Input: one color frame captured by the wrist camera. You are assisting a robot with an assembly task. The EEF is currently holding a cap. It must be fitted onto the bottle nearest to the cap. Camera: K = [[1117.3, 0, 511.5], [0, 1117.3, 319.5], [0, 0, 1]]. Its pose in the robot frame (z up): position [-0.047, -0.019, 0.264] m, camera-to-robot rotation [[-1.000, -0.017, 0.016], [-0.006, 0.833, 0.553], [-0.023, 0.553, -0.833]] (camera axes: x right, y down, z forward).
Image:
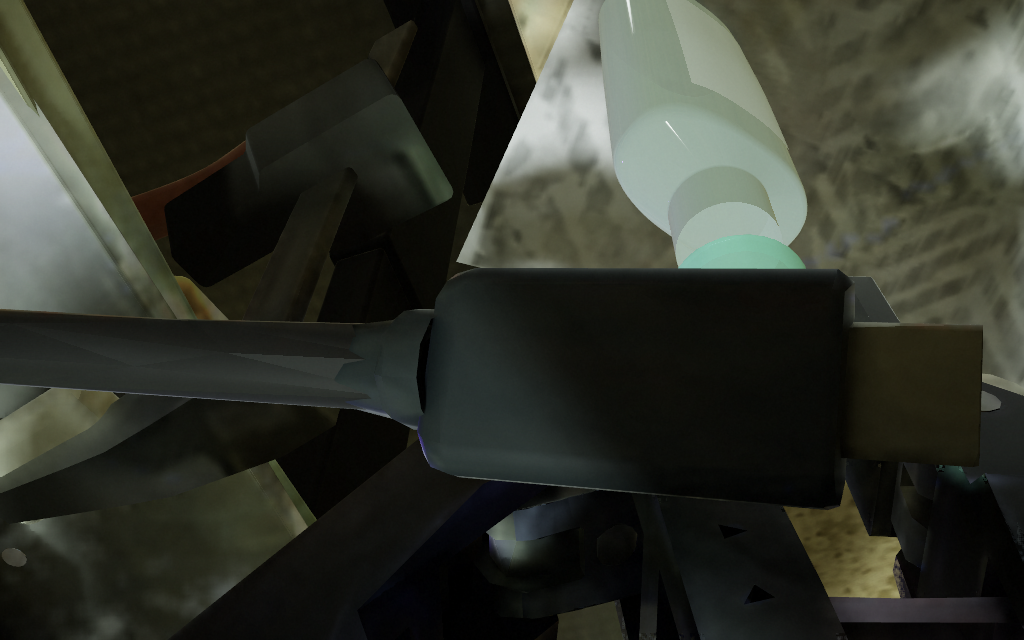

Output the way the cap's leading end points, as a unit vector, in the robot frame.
[0.01, -0.02, -1.00]
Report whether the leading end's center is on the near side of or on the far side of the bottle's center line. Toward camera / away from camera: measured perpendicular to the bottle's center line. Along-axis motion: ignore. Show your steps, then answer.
Leading end at (738, 294), bottle at (728, 249)
Gap along the axis ≈ 9.2 mm
Pushed straight on, it lands at (730, 264)
Its miss has a component of 14.9 px to the far side
Scale that way ≈ 5.13 px/mm
Offset = 14.9 / 5.13 = 2.9 mm
Final answer: Far side
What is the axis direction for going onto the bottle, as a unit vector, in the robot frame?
[0.00, 0.00, -1.00]
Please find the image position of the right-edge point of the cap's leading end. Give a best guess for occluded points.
(808, 275)
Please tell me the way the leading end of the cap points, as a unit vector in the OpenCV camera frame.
[0.01, -0.57, 0.82]
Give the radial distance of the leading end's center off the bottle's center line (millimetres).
3.0
